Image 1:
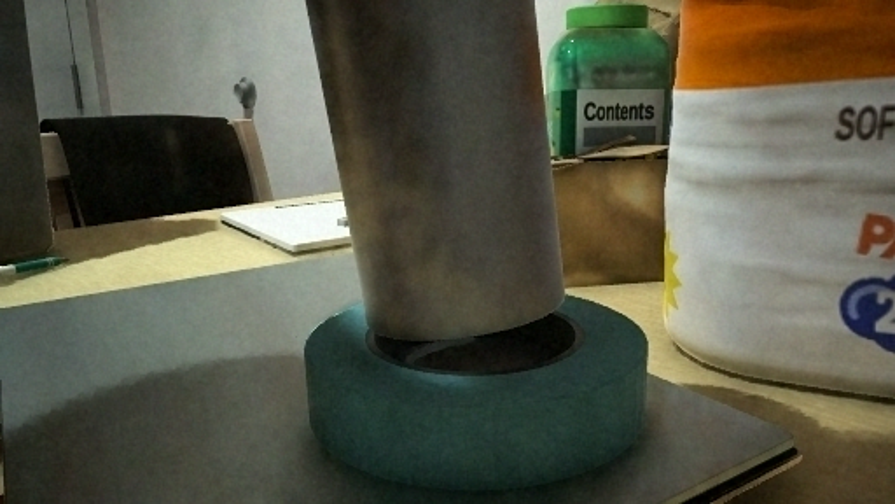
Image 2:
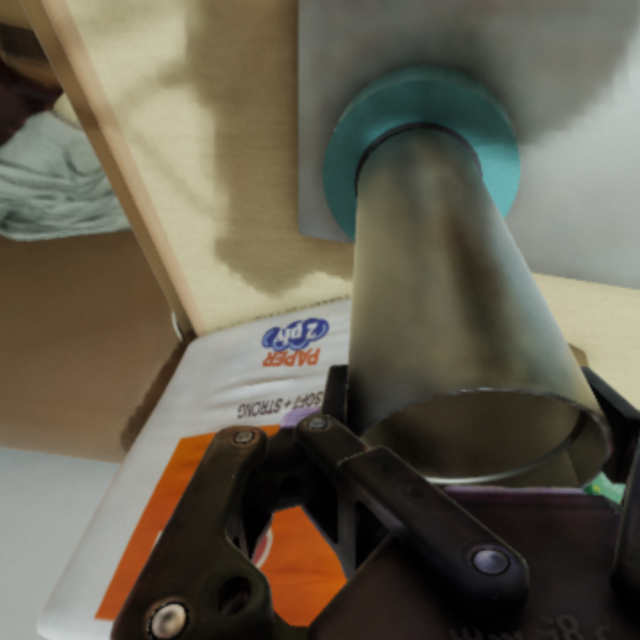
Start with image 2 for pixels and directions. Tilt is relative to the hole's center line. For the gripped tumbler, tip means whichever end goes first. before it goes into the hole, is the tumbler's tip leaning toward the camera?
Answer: no
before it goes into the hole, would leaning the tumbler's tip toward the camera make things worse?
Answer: no
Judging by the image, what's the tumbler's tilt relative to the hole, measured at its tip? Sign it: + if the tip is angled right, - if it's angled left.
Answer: -8°
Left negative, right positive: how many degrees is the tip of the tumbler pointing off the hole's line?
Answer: -8°
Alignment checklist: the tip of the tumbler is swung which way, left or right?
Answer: left
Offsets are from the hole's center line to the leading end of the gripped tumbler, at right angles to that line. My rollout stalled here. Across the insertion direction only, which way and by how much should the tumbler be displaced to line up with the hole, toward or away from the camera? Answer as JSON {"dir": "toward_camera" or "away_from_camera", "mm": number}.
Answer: {"dir": "away_from_camera", "mm": 4.3}
